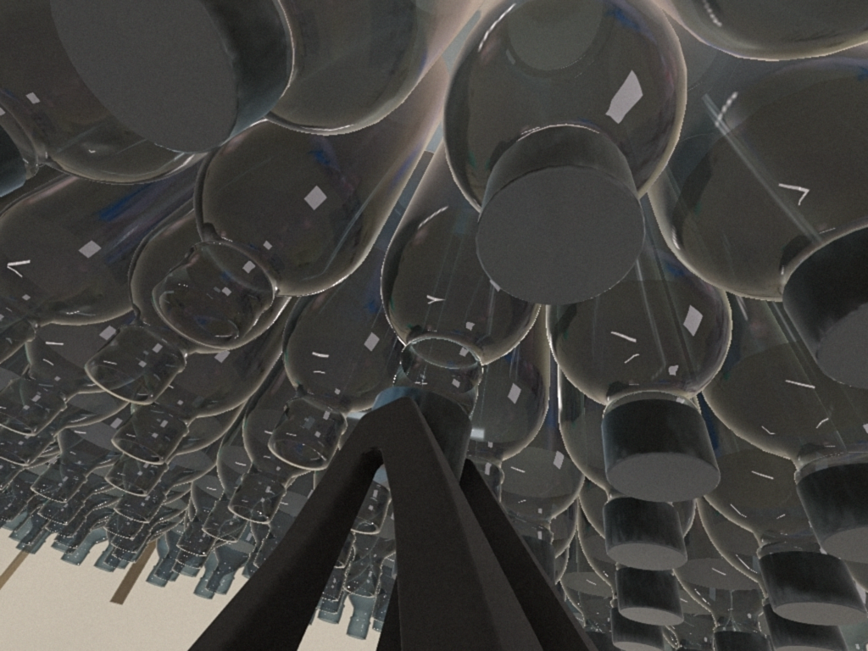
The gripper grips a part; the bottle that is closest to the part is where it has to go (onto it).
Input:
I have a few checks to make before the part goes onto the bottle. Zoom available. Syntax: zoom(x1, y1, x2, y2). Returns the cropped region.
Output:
zoom(330, 300, 530, 500)
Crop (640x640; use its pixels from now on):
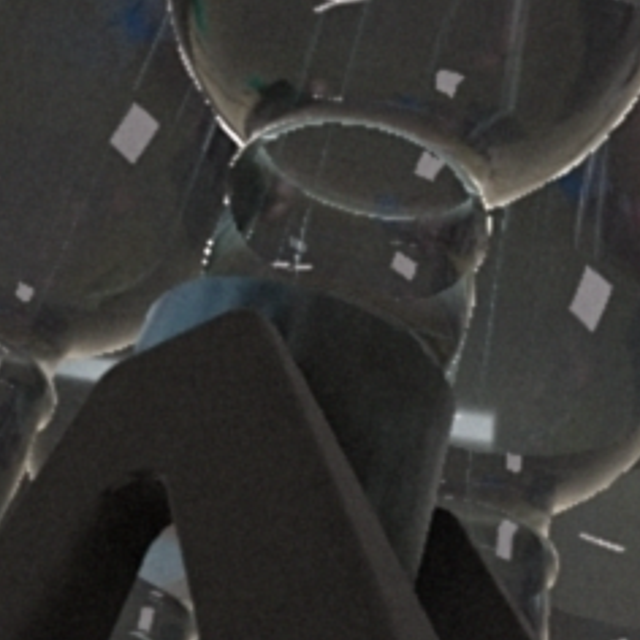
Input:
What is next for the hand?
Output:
Swing the part's back end 4° right and 4° toward the camera, pivoting on its leading end. Shift the part 1.5 mm right and 2.5 mm away from the camera. Then guide it straight on.
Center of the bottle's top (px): (321, 355)
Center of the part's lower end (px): (298, 373)
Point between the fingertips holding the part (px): (291, 447)
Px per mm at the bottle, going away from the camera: 6.1
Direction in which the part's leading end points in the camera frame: [0.27, -0.72, 0.64]
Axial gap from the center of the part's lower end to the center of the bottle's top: 4.0 mm
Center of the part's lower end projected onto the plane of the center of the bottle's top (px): (308, 336)
